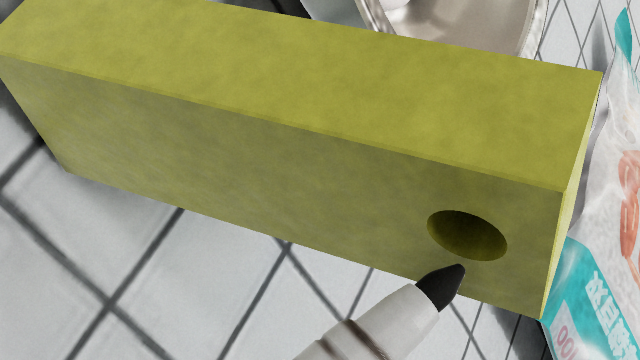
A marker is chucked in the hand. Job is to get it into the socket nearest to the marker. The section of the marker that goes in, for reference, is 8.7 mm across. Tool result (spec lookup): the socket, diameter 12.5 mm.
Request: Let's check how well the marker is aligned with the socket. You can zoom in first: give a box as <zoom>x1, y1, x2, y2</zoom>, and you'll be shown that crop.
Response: <zoom>340, 90, 610, 360</zoom>
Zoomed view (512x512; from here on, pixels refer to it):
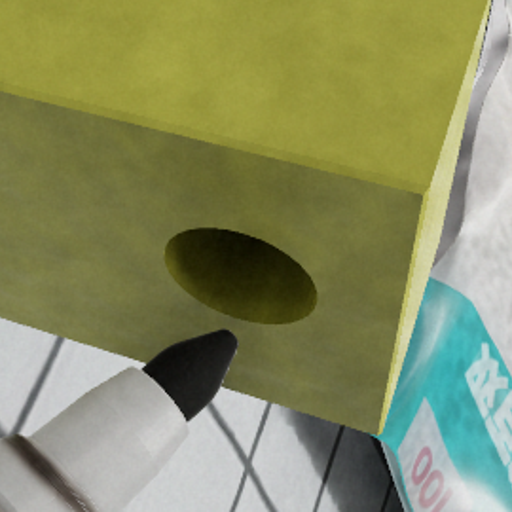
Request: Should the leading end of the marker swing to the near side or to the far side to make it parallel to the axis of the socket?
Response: far side
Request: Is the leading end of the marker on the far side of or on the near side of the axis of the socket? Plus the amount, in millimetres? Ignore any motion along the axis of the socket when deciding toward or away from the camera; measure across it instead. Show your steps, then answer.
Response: Leading end at [232, 335], socket at [239, 277]
Gap along the axis ≈ 3.9 mm
Pushed straight in, it lands at [247, 296]
Its miss has a component of 14.3 px to the far side
Scale that way ≈ 6.47 px/mm
Offset = 14.3 / 6.47 = 2.2 mm
Answer: 2.2 mm to the far side
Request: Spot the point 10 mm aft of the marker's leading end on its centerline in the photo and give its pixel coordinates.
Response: [139, 417]
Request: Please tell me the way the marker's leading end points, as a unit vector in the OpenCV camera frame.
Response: [0.76, -0.60, 0.23]
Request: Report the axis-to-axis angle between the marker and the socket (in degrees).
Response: 28
